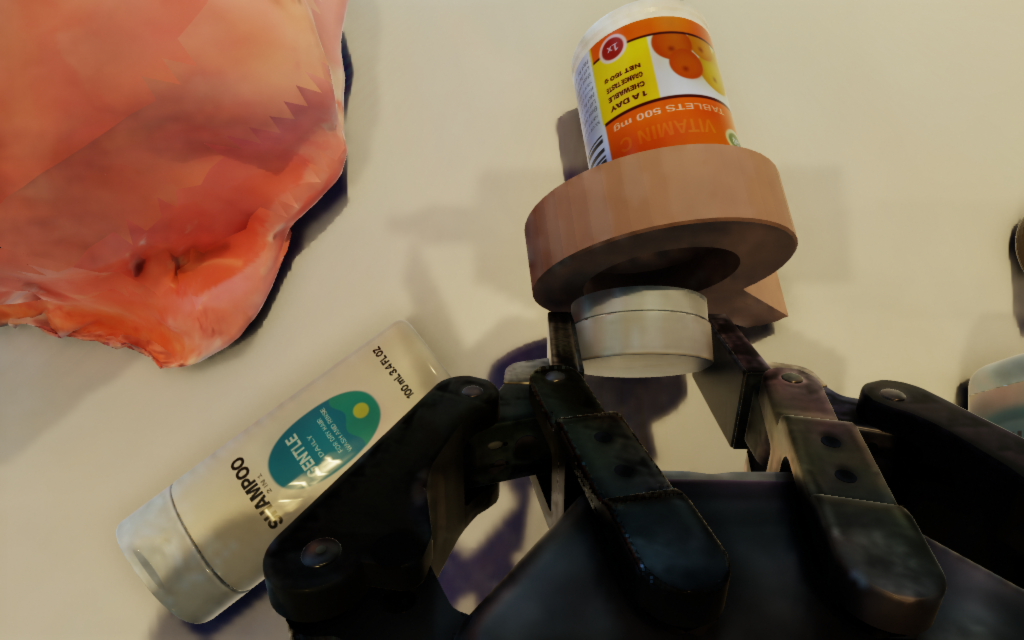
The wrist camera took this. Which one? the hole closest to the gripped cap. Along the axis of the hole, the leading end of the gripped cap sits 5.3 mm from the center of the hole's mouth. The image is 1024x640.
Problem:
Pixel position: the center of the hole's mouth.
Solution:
(659, 279)

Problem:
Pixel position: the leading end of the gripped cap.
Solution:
(637, 305)

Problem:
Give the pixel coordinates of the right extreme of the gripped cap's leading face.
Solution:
(706, 301)

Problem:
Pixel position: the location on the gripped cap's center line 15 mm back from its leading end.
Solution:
(639, 357)

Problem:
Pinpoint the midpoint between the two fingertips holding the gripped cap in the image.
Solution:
(632, 342)

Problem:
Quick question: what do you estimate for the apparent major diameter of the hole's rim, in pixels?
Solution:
160 px

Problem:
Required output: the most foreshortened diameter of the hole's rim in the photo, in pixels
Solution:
49 px

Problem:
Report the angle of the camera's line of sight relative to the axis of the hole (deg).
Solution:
71.5°

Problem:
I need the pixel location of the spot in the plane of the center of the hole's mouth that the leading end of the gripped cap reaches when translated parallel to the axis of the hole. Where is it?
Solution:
(634, 288)

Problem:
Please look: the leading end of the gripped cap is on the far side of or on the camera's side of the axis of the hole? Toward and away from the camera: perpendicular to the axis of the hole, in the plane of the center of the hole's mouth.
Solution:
Far side

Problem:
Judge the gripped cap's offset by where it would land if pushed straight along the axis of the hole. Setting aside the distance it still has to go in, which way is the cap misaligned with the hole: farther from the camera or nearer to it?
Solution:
Farther

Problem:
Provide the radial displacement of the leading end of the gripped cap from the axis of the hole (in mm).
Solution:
8.2 mm
